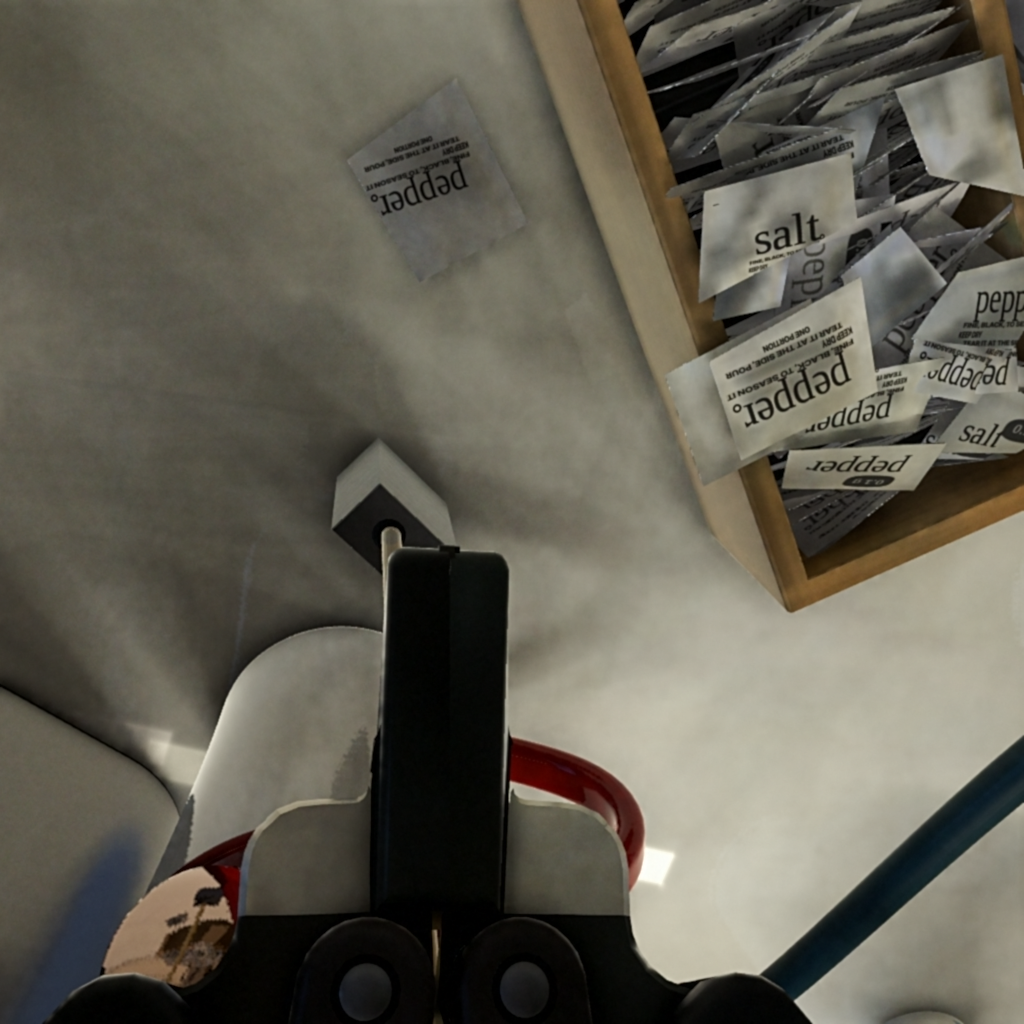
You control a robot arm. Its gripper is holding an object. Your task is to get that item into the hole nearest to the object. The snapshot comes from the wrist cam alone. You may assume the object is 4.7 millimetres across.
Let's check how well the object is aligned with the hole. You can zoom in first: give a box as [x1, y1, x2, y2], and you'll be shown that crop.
[350, 480, 450, 580]
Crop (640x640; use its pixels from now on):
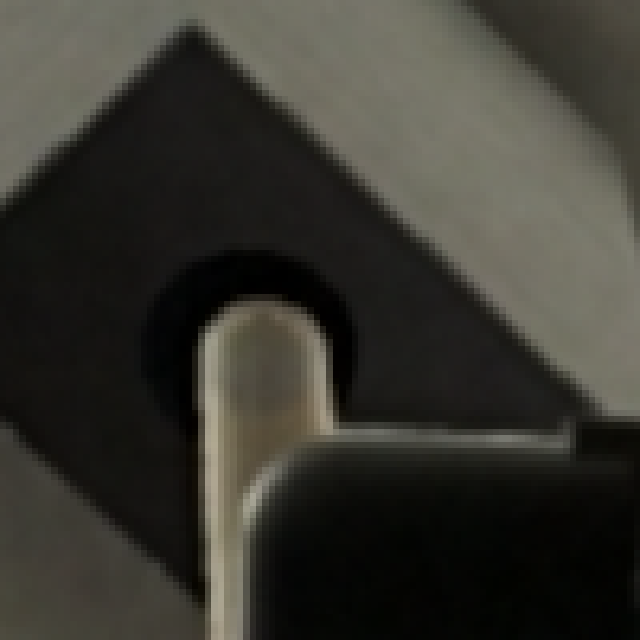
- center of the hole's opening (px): (248, 351)
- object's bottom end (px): (262, 349)
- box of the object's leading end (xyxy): [202, 293, 323, 406]
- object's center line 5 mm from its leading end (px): (265, 395)
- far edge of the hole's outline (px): (254, 453)
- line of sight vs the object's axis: 20°
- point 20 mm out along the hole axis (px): (258, 533)
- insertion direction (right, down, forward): [-0.14, -0.32, 0.94]
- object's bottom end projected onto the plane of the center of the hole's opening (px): (260, 306)
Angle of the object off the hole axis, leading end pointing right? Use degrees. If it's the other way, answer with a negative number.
0
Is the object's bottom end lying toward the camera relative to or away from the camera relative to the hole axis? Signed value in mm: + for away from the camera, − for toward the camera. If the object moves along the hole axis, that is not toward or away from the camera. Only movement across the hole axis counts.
-1.9
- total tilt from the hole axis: 1°
